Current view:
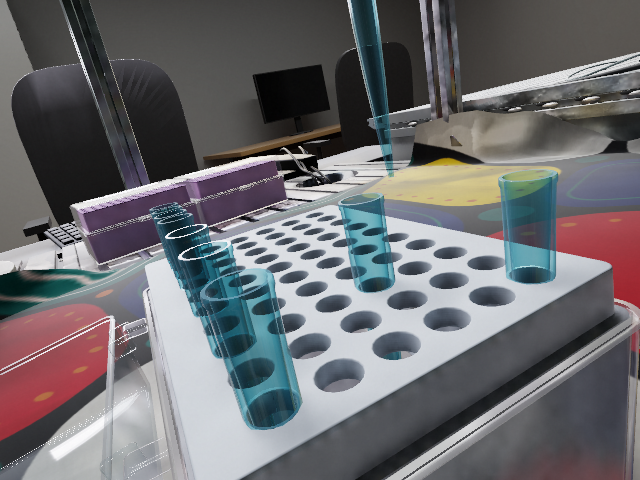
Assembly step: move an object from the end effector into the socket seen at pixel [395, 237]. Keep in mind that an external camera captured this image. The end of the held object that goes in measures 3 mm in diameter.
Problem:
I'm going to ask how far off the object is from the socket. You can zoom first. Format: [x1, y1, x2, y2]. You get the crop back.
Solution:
[320, 50, 530, 260]
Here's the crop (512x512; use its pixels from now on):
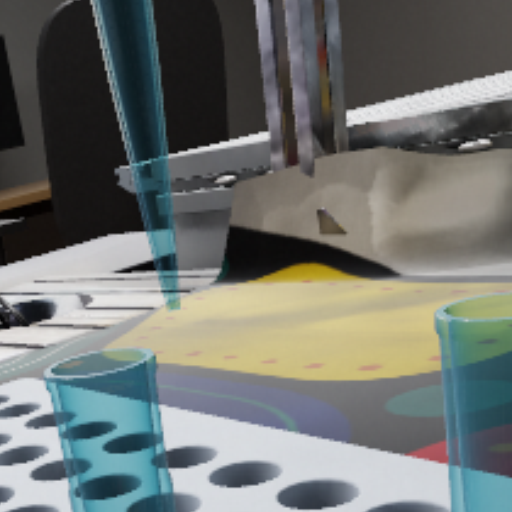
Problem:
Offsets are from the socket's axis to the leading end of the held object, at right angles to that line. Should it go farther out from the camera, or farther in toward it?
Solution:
Farther in toward the camera, 5.5 mm.
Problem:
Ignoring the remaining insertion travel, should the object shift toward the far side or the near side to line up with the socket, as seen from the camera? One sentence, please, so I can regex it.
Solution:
It should shift toward the near side.
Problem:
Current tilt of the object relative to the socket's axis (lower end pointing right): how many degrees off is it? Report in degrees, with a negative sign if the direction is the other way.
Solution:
0
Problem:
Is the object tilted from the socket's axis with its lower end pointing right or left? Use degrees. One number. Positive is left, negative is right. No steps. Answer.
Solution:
0
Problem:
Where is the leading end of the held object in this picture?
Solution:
(174, 309)
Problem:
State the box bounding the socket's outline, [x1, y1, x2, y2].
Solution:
[152, 445, 217, 468]
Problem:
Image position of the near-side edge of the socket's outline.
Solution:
(186, 467)
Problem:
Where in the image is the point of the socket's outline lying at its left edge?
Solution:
(151, 461)
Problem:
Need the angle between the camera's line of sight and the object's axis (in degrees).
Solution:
80
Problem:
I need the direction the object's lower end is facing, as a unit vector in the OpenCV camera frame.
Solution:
[0.22, 0.93, 0.29]
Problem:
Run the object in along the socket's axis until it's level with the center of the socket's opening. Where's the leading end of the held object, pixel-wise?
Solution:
(195, 440)
